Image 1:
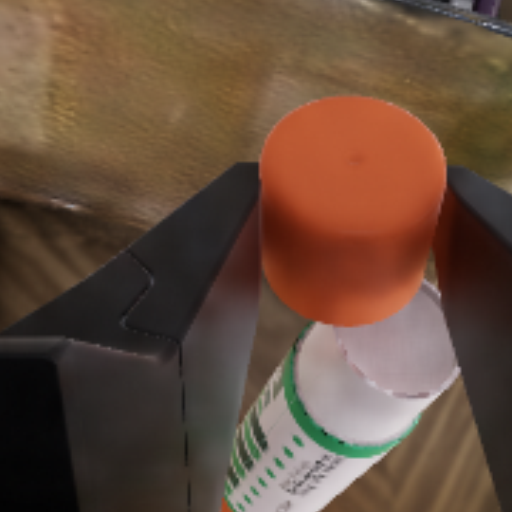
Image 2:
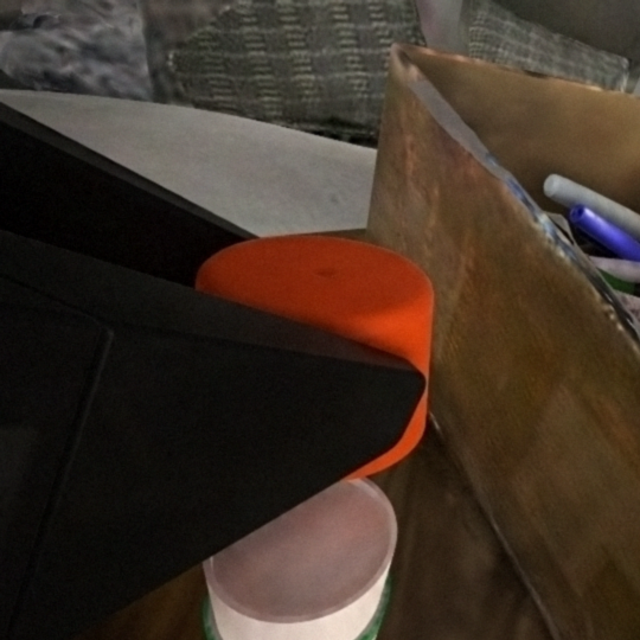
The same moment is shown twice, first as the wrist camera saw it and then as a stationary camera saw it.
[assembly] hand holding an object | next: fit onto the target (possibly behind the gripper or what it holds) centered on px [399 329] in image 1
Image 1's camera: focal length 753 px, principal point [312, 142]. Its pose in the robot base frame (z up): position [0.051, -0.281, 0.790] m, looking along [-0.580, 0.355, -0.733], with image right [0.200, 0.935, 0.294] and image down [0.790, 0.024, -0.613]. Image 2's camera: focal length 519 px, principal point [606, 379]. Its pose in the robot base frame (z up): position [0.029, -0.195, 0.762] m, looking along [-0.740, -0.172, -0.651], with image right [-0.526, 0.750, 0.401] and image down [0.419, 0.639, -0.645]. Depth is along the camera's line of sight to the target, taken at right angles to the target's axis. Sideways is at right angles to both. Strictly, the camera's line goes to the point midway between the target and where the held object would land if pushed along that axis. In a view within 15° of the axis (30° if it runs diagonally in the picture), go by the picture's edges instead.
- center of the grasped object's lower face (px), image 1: [343, 253]
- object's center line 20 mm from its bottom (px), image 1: [352, 172]
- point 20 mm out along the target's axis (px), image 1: [452, 268]
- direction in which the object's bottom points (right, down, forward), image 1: [-0.03, 0.67, 0.75]
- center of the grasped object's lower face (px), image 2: [331, 420]
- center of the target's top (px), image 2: [307, 535]
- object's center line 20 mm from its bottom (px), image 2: [325, 296]
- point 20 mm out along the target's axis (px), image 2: [312, 454]
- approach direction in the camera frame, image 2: [-0.40, 0.65, 0.65]
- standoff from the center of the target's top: 7.3 mm
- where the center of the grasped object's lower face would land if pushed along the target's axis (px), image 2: [328, 448]
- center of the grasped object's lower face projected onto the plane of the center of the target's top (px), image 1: [329, 275]
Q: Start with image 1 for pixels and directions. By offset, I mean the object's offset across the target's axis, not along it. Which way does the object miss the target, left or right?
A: left
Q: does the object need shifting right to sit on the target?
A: yes
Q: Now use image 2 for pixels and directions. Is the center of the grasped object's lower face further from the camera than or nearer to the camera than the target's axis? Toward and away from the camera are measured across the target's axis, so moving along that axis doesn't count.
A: further
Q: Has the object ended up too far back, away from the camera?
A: Yes
